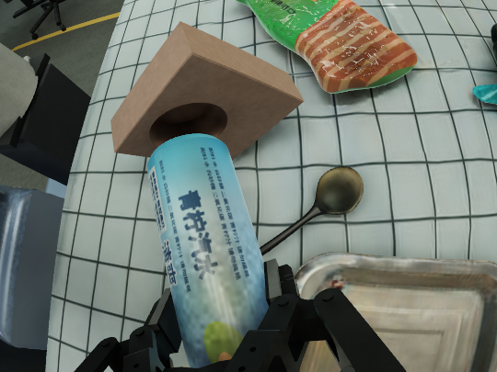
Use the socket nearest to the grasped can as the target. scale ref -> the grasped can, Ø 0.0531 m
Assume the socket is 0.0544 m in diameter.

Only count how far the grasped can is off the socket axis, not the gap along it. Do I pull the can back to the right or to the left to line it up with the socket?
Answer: right
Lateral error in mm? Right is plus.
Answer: -6.1 mm
